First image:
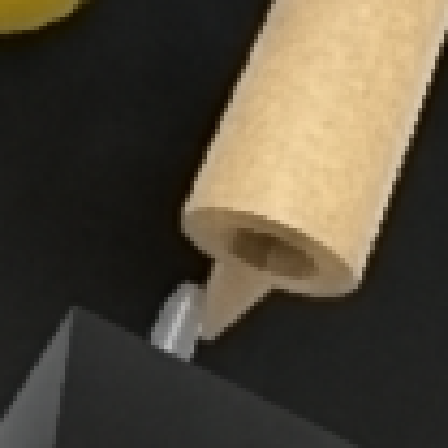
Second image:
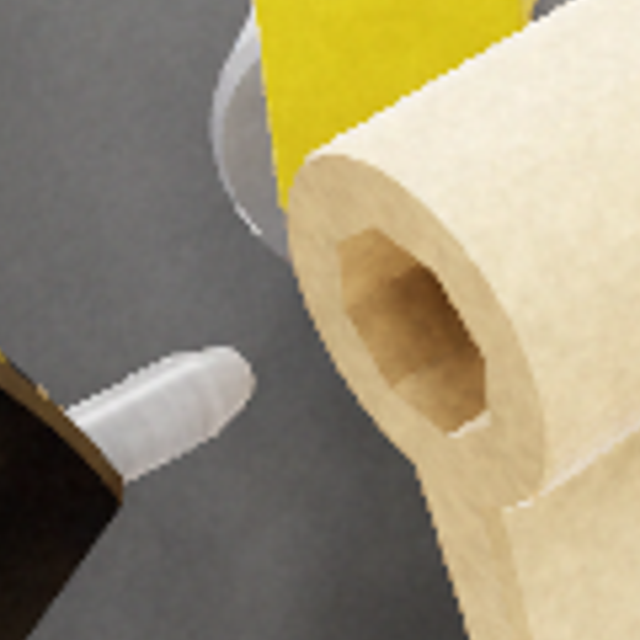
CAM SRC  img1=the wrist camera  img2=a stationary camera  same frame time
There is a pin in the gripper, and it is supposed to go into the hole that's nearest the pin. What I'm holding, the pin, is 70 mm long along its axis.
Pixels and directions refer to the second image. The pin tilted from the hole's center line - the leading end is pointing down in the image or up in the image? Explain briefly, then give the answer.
Leading end at (240, 371)
10 mm back along its center line: (117, 435)
If it were straight, that would be at (119, 445)
The difference has a component of 9.3 px up in the image
At about 15.2 px/mm, that's 9.3 / 15.2 = 0.6 mm
Its tail end leans asin(0.6 / 10) = 3° that way, so its leading end points down in the image
Final answer: down
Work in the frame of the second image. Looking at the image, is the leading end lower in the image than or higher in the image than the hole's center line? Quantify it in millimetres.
3.9 mm higher
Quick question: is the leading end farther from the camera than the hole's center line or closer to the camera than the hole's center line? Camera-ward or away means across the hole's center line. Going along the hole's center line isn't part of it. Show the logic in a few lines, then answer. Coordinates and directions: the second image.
The second image: leading end at (240, 371), hole at (412, 333)
The first image: leading end at (193, 288), hole at (268, 254)
Let g be the gap along the axis, d the offset away from the second image's camera, and s the offset downward in the second image
s ≈ -3.9 mm
In the second image it looks 11.2 mm out along the axis: 0.9 g + 0.43 d = 11.2
In the first image it looks -8.1 mm across the axis (right is positive): -0.88 d + 0.48 s = -8.1
Solving: g = 9.1 mm, d = 7.1 mm
Final answer: farther
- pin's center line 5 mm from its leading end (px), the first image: (181, 319)
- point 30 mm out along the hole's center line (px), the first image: (193, 445)
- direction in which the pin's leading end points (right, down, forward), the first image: [0.35, -0.92, 0.19]
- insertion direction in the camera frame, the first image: [0.36, -0.92, 0.12]
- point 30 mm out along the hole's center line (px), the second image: (42, 566)
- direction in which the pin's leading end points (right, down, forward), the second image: [0.78, -0.40, 0.48]
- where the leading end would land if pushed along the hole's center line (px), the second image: (344, 306)
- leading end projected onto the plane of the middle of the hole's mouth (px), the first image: (216, 233)
